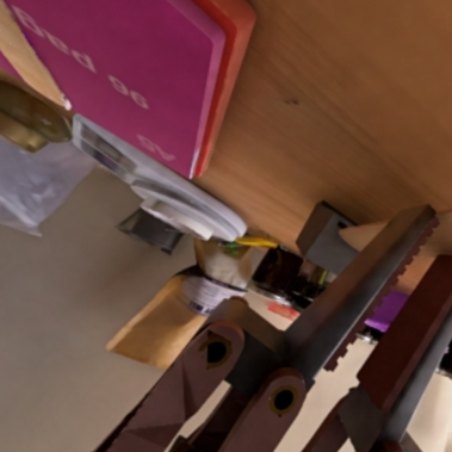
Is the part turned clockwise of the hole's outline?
Yes.
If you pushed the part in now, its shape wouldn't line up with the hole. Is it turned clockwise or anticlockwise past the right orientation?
It's turned clockwise past it.
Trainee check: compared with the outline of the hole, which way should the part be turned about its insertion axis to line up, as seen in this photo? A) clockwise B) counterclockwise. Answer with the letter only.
B
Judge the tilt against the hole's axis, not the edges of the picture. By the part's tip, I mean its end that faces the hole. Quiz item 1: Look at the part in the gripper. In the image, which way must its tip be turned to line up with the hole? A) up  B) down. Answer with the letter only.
A
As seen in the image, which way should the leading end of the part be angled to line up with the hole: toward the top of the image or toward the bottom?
top
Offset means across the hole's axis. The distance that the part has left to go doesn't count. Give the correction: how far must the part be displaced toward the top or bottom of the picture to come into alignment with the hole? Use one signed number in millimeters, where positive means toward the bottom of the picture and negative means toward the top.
-6.4 mm
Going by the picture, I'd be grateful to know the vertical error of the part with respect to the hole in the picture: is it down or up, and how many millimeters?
Down, 6.4 mm
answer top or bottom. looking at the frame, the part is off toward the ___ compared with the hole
bottom
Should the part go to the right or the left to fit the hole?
It should go to the right.
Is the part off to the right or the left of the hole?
It's off to the left.
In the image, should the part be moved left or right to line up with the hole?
Right
